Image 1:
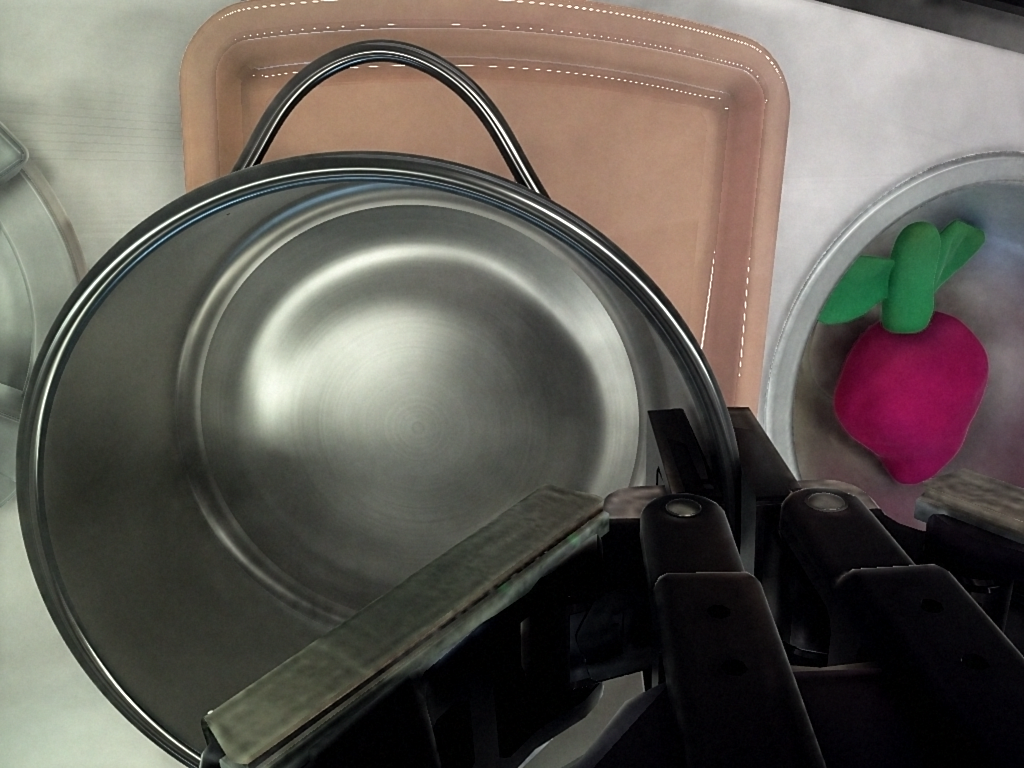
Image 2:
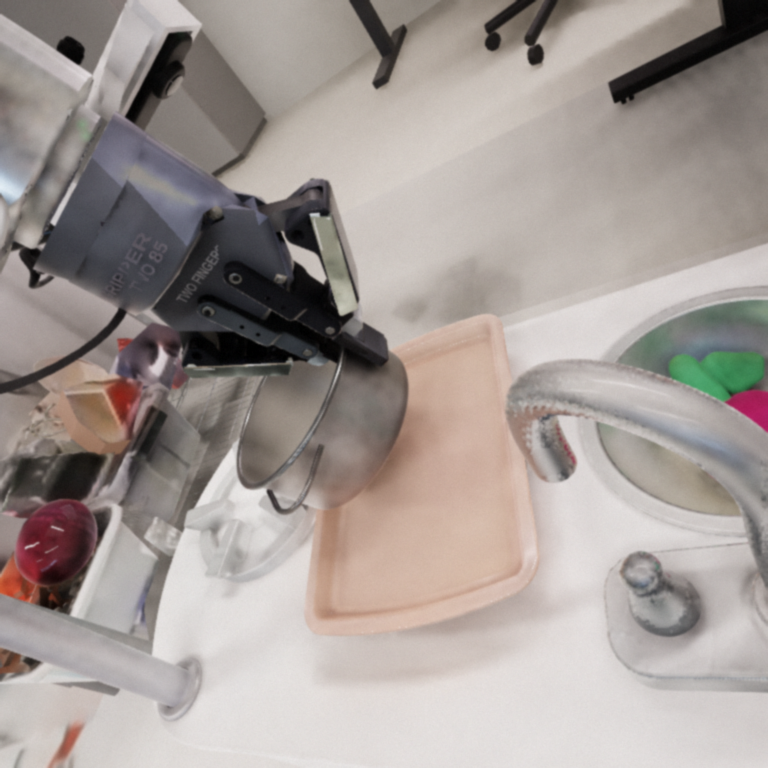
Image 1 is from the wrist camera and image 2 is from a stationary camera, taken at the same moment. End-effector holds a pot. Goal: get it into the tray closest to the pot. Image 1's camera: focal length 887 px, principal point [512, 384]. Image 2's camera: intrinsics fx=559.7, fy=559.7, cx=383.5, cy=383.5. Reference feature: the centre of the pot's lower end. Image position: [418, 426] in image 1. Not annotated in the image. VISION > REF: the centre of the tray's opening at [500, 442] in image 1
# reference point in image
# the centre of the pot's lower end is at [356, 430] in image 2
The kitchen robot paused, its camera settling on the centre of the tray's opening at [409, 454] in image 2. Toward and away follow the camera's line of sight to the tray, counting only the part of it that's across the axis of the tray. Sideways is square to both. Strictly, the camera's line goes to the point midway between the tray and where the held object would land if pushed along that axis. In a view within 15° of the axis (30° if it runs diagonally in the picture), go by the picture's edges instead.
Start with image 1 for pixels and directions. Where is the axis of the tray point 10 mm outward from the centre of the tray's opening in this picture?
[510, 455]

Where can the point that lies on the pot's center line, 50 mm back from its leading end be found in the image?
[378, 521]

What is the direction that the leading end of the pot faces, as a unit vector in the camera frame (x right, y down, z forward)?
[0.04, -0.28, 0.96]

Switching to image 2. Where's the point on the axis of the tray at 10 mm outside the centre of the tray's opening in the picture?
[401, 447]

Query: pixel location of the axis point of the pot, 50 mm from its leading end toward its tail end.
[293, 398]

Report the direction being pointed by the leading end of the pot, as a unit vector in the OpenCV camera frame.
[0.77, 0.44, 0.47]

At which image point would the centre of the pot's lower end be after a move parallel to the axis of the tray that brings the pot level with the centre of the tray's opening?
[377, 449]

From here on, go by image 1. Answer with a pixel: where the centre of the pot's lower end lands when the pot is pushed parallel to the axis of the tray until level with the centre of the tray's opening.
[402, 396]

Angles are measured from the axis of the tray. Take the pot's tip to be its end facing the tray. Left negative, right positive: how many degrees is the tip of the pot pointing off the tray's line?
17.1°

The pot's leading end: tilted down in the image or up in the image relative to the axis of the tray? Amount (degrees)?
Up, 0.7°

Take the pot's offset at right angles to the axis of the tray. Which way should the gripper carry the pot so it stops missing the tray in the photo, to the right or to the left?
It should carry it to the right.

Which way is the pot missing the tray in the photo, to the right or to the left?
It's missing it to the left.

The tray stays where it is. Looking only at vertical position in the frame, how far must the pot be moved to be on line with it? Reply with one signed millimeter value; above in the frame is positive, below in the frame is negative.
-14.9 mm

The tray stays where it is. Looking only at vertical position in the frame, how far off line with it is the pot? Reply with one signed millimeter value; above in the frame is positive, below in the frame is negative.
+14.9 mm
